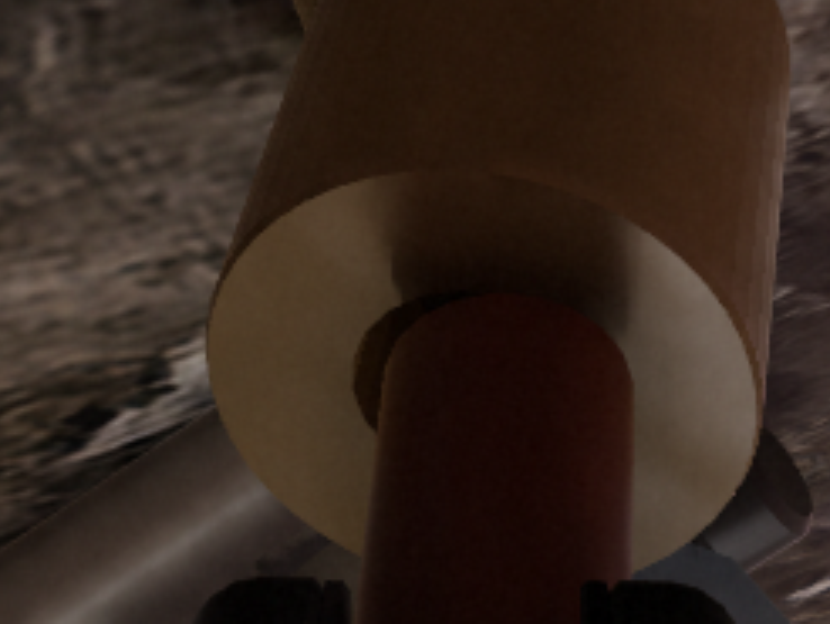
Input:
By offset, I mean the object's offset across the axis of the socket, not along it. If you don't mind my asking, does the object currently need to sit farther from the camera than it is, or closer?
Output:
farther
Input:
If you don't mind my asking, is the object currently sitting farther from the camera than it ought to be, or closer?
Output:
closer
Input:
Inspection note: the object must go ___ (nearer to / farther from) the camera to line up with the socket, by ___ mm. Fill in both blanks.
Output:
Farther from, 4 mm
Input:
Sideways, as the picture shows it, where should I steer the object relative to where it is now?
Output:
Further left
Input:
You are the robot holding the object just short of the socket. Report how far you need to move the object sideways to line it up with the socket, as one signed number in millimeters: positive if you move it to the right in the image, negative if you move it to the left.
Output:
-1 mm
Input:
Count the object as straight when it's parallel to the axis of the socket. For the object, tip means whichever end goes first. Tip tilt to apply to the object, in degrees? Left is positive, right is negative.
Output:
-6°
